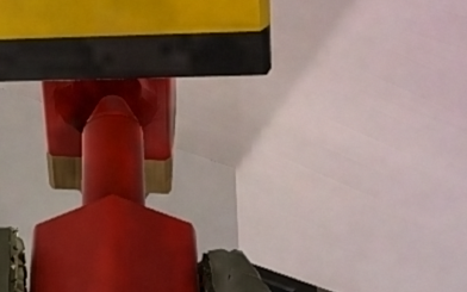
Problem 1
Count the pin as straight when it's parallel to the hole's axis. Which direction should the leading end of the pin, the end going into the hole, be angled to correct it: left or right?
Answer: right

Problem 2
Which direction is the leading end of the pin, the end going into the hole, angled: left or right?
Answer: left

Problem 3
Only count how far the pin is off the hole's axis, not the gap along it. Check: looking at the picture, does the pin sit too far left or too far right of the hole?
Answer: Too far right

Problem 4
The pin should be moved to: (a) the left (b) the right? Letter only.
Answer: a

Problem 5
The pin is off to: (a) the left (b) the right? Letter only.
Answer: b

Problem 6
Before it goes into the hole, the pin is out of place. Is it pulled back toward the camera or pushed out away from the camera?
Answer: Pulled back

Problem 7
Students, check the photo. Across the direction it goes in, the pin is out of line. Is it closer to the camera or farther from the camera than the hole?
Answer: Closer
